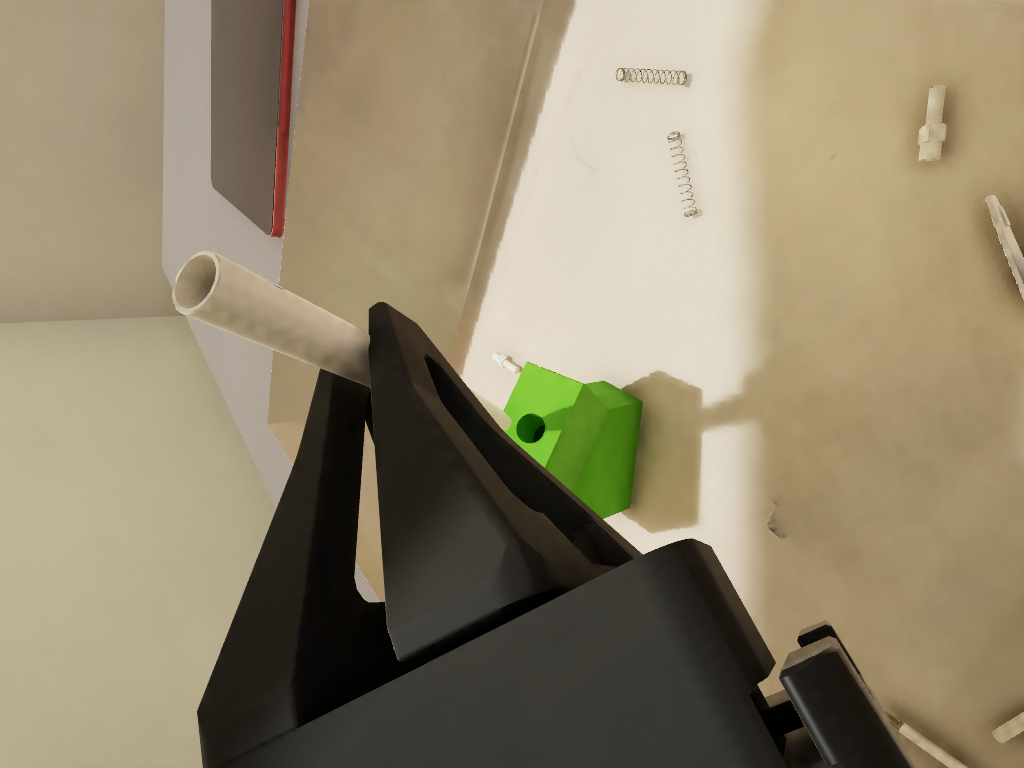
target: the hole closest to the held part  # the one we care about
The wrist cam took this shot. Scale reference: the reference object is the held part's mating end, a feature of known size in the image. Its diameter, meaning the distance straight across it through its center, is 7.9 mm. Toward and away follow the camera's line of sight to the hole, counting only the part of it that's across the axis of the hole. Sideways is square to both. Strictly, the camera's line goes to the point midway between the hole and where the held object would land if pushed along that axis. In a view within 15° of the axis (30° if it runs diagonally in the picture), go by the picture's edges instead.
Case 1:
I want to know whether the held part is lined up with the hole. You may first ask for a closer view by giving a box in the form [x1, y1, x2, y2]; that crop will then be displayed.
[480, 380, 580, 480]
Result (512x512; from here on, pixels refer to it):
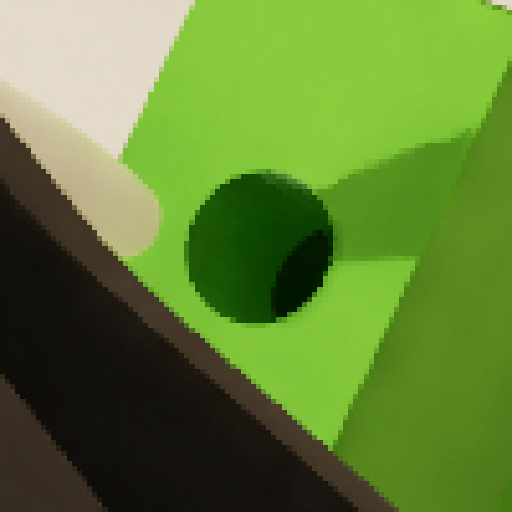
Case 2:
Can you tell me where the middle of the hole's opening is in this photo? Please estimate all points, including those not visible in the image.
(259, 247)
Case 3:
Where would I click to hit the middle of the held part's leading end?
(129, 221)
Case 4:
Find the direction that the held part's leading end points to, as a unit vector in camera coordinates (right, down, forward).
[0.42, 0.26, 0.87]
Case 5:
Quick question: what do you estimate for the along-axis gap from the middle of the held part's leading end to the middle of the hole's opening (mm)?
10 mm
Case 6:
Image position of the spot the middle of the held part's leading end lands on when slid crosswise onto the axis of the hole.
(202, 213)
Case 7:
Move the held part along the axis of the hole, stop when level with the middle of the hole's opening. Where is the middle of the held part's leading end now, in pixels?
(188, 254)
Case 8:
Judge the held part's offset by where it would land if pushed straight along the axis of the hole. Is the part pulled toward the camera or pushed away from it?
pushed
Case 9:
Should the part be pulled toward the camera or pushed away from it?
pulled
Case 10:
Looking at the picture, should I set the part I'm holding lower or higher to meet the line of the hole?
higher
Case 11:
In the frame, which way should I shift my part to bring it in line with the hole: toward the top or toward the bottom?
top
